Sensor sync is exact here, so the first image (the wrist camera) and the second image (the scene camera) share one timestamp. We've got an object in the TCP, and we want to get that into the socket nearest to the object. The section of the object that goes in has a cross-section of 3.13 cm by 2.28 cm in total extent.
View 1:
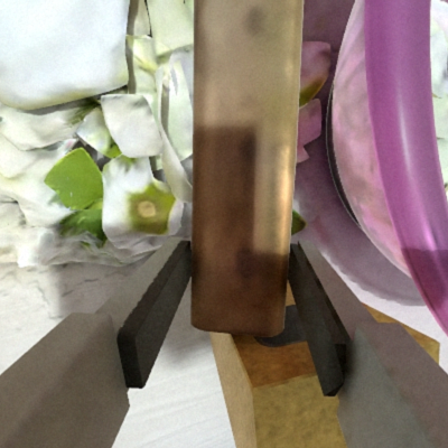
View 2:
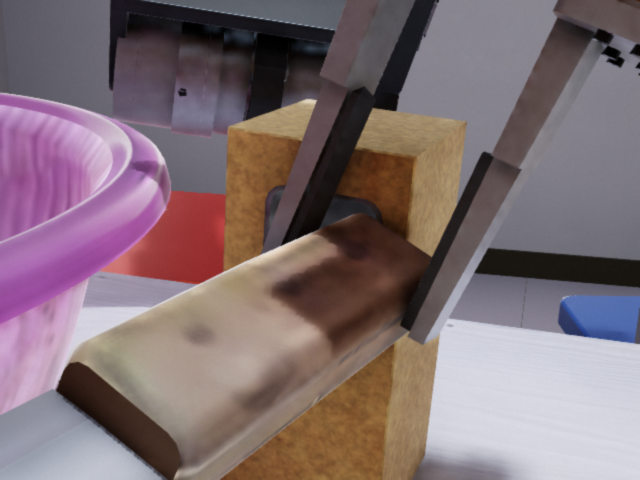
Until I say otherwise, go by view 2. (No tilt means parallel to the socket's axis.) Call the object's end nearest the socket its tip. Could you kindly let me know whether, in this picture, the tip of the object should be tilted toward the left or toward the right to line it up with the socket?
The tip should be tilted toward the left.

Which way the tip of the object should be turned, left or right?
It should be turned to the left.

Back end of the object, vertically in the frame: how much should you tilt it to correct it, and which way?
3°, down

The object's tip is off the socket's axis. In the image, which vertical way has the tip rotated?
Down

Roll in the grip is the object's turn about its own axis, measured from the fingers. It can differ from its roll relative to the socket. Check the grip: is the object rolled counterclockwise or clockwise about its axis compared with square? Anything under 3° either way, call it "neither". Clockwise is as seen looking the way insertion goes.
Clockwise

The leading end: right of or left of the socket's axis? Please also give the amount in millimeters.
Right, 19.6 mm

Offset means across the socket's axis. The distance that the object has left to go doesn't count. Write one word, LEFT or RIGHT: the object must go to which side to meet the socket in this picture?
LEFT

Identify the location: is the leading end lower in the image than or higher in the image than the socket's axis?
Lower

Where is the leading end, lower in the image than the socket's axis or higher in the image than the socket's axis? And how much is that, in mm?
Lower, 6.7 mm

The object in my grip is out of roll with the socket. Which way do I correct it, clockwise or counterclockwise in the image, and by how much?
Counterclockwise, by 22°.

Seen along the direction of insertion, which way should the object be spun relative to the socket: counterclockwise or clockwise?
It should be spun counterclockwise.

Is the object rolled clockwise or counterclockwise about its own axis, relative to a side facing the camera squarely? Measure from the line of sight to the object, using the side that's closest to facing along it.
Counterclockwise
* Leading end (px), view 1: (238, 319)
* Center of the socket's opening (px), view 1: (297, 320)
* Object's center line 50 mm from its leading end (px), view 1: (243, 175)
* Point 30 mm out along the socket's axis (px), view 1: (292, 237)
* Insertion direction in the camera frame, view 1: [0.09, 0.98, 0.16]
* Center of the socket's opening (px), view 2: (320, 236)
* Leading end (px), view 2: (385, 269)
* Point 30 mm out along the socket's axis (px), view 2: (275, 269)
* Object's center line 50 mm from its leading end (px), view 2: (292, 327)
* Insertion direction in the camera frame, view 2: [0.38, -0.28, 0.88]
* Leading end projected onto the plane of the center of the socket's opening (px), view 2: (387, 267)
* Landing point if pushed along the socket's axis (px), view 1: (239, 324)
